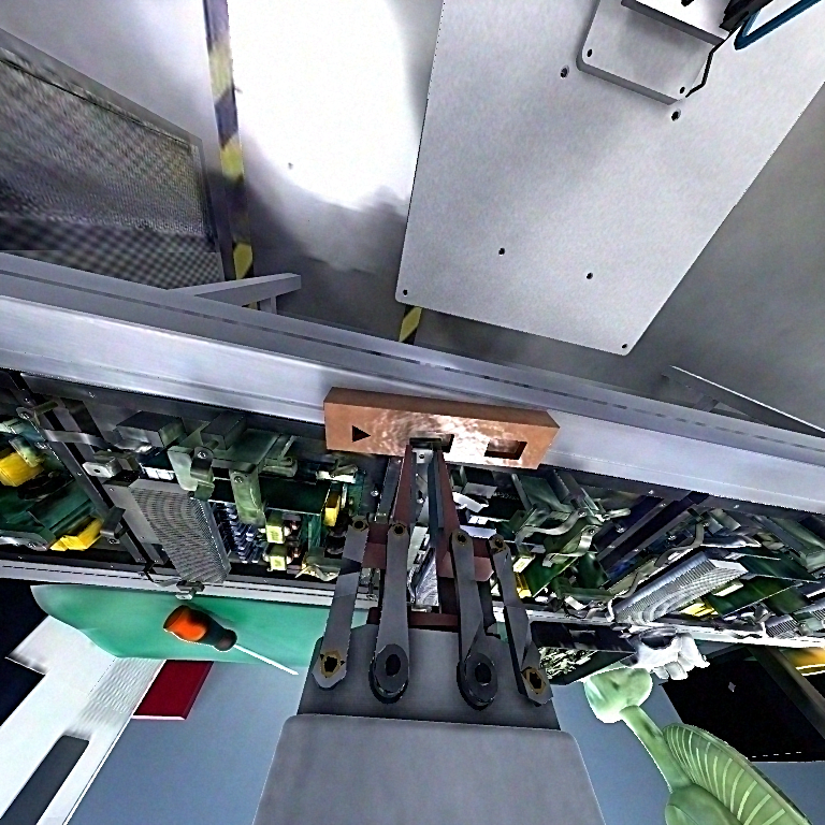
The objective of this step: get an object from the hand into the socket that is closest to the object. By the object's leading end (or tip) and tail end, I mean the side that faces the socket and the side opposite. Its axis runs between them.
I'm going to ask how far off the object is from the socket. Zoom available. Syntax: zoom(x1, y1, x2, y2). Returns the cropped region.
zoom(360, 400, 470, 510)
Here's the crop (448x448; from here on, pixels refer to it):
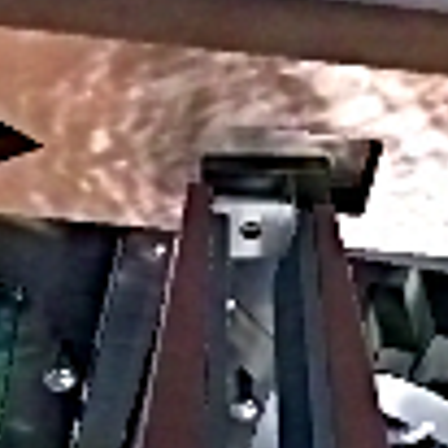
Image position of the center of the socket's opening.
[297, 172]
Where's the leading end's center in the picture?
[264, 183]
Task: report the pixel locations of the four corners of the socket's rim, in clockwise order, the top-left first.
[227, 124], [385, 140], [363, 217], [214, 202]
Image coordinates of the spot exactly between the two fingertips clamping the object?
[251, 248]
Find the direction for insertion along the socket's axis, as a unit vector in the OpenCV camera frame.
[0.00, -0.54, 0.84]
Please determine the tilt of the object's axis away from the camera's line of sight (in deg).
36.6 degrees
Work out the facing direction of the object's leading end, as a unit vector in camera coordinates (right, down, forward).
[0.01, -0.49, 0.87]
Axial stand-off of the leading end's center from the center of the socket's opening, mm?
3.4 mm
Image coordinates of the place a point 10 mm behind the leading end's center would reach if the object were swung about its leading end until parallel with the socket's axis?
[267, 219]
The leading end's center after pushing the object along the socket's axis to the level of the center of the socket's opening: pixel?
[264, 171]
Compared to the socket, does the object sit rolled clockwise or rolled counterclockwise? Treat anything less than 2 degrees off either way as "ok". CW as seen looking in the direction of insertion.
counterclockwise
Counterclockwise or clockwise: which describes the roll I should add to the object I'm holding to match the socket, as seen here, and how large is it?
Clockwise, 7.5°.
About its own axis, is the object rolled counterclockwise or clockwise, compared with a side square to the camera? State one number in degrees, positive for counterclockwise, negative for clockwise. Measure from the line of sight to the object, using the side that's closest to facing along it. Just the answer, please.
-4.0
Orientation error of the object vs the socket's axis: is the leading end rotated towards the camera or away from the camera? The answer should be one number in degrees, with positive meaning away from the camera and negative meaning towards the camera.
3.7
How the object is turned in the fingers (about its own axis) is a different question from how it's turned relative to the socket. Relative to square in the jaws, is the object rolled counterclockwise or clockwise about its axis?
counterclockwise
